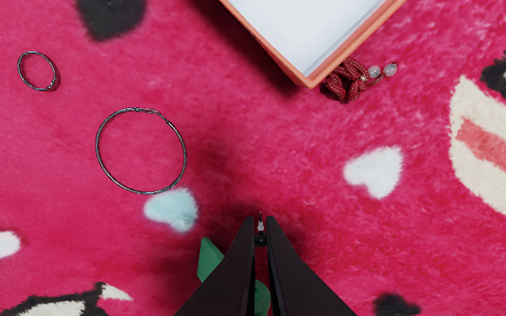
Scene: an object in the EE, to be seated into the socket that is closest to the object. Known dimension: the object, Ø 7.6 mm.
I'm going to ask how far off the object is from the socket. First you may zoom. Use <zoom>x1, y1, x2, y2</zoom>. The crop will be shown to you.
<zoom>180, 166, 330, 316</zoom>
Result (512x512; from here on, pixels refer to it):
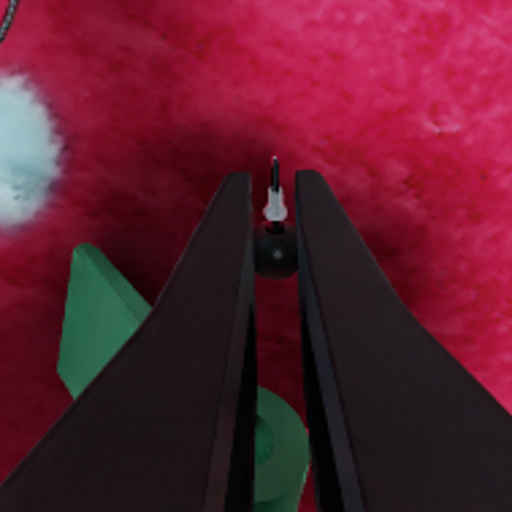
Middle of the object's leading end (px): (275, 272)
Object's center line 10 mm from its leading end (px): (275, 209)
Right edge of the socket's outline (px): (274, 446)
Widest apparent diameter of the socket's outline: 69 px
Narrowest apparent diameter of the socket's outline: 57 px
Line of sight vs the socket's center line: 42.8°
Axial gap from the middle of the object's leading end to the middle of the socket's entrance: 28.1 mm
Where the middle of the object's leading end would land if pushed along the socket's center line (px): (238, 434)
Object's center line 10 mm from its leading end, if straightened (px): (290, 208)
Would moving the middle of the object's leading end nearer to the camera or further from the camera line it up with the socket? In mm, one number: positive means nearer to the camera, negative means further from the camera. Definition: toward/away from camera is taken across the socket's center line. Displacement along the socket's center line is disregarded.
0.2
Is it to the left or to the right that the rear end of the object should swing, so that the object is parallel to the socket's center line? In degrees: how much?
Right, 10.2°
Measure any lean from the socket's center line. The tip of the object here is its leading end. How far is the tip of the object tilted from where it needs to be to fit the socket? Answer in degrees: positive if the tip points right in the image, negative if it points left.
+10.2°
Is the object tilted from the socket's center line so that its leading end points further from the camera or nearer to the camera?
Further
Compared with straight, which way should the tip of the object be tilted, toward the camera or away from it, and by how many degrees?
Toward the camera, 4.9°
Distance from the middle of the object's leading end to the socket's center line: 0.5 mm
